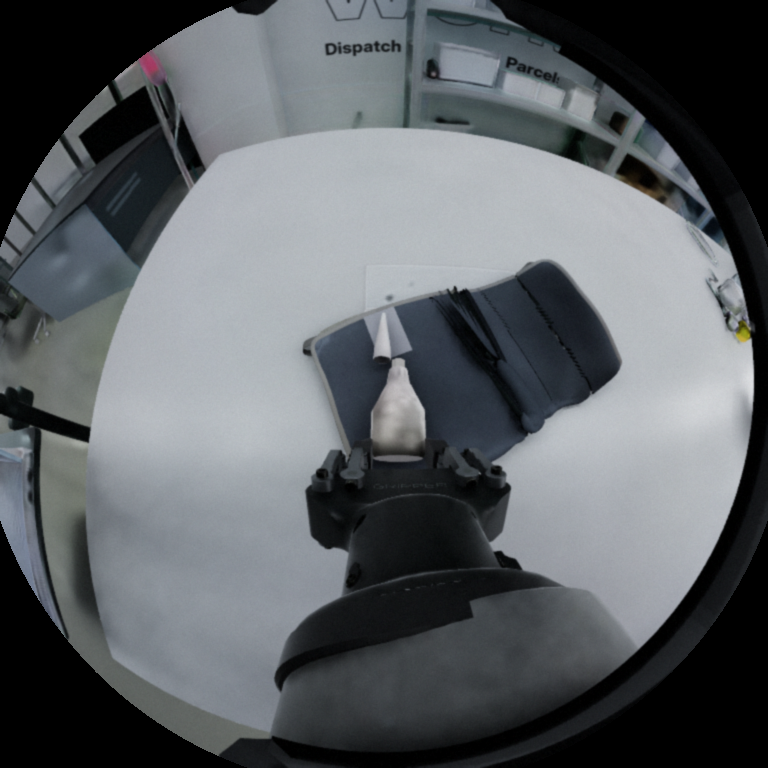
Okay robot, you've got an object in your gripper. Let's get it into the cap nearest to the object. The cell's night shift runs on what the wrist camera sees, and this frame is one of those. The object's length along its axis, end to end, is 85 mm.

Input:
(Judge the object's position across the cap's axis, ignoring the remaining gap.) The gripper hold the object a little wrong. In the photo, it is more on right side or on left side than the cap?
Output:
Right side
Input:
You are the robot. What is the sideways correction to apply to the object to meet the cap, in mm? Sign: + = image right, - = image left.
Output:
-14.3 mm
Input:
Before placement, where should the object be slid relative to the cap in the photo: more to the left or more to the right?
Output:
It should be slid more to the left.
